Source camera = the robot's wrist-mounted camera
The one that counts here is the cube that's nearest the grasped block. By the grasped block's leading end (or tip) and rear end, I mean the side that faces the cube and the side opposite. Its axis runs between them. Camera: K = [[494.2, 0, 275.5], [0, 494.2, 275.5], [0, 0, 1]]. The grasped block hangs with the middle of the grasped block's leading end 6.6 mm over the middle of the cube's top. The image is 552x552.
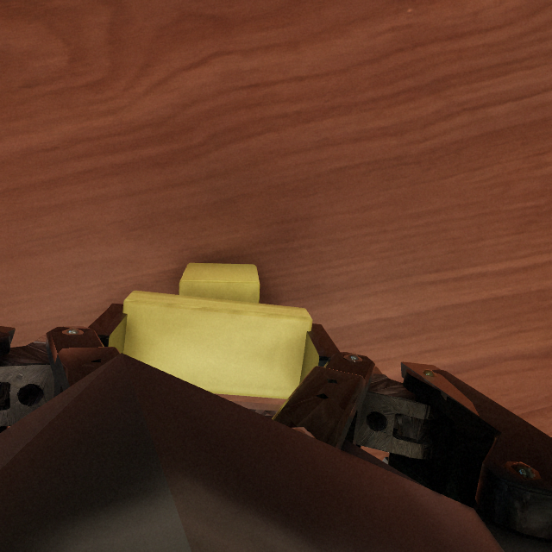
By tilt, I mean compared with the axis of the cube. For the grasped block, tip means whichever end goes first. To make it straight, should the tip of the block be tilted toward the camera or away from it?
The tip should be tilted 4° toward the camera.
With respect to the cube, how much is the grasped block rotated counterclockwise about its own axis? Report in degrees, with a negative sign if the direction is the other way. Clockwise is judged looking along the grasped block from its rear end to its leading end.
-5
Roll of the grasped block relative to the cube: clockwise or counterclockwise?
clockwise
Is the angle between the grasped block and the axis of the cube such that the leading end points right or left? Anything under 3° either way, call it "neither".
neither
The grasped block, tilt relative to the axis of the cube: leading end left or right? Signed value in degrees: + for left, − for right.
0
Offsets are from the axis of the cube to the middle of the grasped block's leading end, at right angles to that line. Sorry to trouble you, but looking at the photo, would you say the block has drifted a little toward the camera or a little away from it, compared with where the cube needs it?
away
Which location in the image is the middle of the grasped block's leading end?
(216,338)
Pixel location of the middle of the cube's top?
(218,319)
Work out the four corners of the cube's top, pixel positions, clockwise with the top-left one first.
(176,279), (260,280), (257,357), (176,356)
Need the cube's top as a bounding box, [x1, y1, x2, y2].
[176, 279, 260, 357]
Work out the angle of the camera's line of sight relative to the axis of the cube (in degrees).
19°
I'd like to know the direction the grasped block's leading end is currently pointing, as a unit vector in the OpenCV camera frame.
[-0.10, -0.17, 0.98]
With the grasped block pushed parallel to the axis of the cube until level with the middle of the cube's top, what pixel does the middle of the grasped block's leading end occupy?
(217,332)
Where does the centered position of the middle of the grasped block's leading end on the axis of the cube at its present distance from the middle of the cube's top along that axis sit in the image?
(217,325)
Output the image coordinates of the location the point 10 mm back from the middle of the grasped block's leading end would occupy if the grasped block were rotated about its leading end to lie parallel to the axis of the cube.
(215,349)
